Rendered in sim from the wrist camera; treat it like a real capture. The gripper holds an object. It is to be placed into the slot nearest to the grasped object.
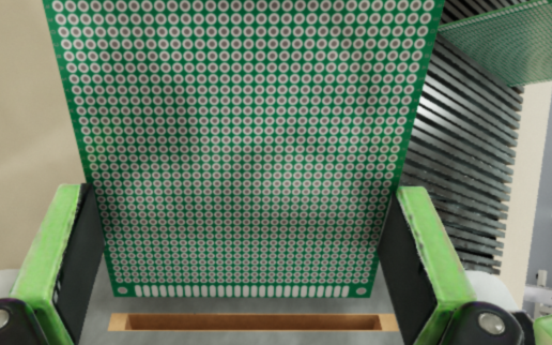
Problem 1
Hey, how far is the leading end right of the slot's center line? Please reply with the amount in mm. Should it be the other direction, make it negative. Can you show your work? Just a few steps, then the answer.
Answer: Leading end at [241, 295], slot at [253, 322]
Gap along the axis ≈ 13.8 mm
Pushed straight in, it lands at [241, 321]
Its miss has a component of 11.7 px left
Scale that way ≈ 3.01 px/mm
Offset = 11.7 / 3.01 = 3.9 mm
Final answer: -3.9
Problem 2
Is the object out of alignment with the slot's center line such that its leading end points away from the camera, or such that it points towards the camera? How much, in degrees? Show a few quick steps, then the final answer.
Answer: If it were straight, the object would be seen about 38° from end-on
It's seen about 41° from end-on
Its tail end leans 41 - 38 = 3° away from the camera, so its leading end points towards the camera
Final answer: towards, 3°
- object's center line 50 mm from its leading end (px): [242, 160]
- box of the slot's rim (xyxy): [124, 314, 382, 330]
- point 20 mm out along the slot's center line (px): [254, 283]
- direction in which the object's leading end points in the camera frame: [0.00, 0.79, 0.62]
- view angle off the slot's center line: 35°
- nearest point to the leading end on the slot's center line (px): [254, 296]
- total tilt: 4°
